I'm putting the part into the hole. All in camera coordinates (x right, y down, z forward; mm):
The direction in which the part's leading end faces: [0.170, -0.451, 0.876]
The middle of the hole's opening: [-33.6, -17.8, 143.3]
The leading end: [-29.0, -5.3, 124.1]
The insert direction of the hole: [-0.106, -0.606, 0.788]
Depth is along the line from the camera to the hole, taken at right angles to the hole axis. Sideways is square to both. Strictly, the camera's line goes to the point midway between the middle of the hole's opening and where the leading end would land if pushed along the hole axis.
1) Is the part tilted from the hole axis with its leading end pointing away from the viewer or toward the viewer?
away

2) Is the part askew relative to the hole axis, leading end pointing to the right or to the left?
right

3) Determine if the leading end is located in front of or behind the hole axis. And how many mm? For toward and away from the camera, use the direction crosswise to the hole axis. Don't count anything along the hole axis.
2.2 mm in front

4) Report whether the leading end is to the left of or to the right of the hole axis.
right
